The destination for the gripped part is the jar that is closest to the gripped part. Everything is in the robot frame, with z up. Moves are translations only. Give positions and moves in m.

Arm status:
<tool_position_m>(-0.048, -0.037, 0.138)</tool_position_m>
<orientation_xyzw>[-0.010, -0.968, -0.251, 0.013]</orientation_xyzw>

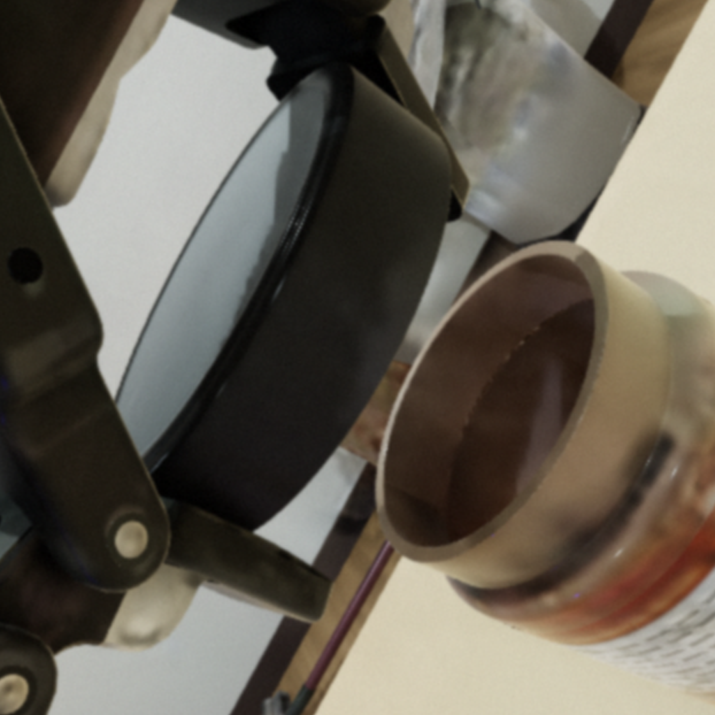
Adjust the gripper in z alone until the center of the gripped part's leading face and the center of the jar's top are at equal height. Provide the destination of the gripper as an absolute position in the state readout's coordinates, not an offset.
(-0.048, -0.037, 0.101)

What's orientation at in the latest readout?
[-0.010, -0.968, -0.251, 0.013]
